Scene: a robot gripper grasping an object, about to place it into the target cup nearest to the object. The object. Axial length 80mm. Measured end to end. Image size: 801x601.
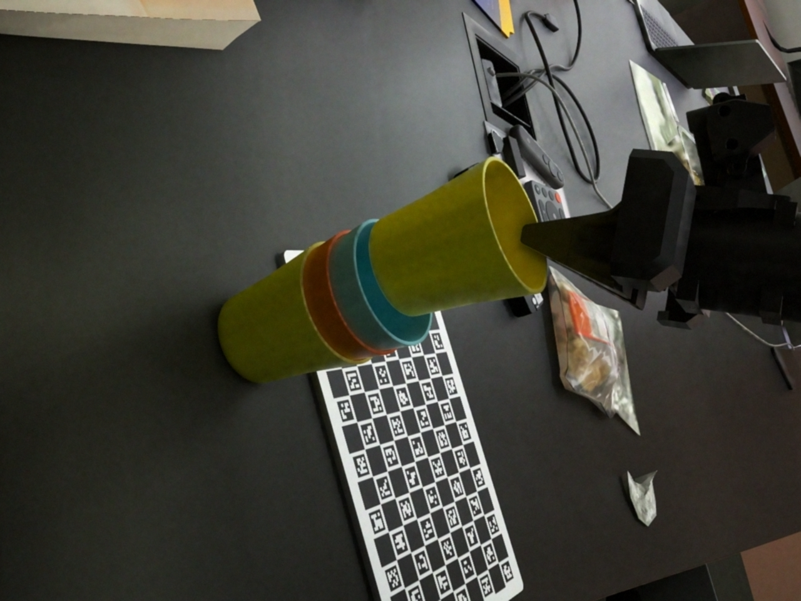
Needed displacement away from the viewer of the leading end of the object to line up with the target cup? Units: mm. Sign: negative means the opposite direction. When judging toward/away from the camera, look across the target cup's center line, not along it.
2

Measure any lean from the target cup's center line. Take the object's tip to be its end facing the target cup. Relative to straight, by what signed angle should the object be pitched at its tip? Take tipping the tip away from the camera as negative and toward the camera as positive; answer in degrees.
-3°

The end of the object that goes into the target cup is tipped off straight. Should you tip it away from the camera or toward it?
away

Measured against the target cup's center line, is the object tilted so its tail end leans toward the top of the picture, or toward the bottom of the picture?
down

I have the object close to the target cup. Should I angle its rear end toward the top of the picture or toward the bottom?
Top
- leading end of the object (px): (393, 269)
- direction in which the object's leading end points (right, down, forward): [-0.85, 0.29, 0.44]
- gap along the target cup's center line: 3 mm
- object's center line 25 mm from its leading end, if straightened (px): (428, 255)
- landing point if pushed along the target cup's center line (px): (389, 271)
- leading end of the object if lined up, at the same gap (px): (399, 279)
